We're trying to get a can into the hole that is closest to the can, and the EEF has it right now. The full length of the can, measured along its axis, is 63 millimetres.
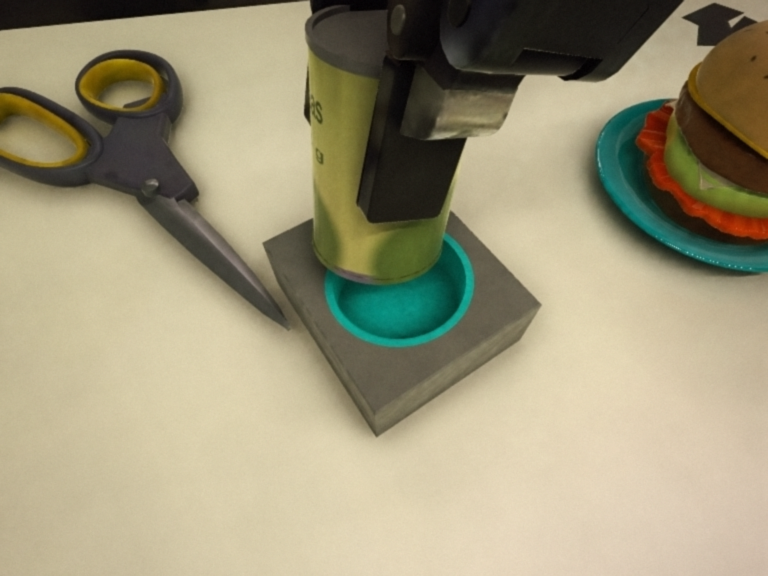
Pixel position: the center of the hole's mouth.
(399, 278)
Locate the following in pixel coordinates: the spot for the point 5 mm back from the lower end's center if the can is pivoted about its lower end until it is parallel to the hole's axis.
(377, 229)
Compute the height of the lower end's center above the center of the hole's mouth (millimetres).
5.4
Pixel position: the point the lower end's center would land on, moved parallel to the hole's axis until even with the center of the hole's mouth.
(378, 247)
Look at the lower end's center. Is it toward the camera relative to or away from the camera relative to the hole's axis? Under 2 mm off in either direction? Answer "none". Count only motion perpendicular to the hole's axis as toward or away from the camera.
away
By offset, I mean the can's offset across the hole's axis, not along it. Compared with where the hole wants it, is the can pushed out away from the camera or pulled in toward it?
Pushed out
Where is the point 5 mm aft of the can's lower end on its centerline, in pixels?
(379, 226)
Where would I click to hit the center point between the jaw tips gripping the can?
(363, 167)
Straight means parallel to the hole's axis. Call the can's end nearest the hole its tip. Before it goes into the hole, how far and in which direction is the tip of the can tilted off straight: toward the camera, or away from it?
13° toward the camera
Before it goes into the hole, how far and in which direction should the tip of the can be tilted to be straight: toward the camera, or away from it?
13° away from the camera
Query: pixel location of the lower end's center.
(378, 238)
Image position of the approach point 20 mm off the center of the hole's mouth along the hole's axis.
(401, 241)
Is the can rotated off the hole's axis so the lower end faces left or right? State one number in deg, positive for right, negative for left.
-5
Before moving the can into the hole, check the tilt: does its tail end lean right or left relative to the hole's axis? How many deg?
5° right
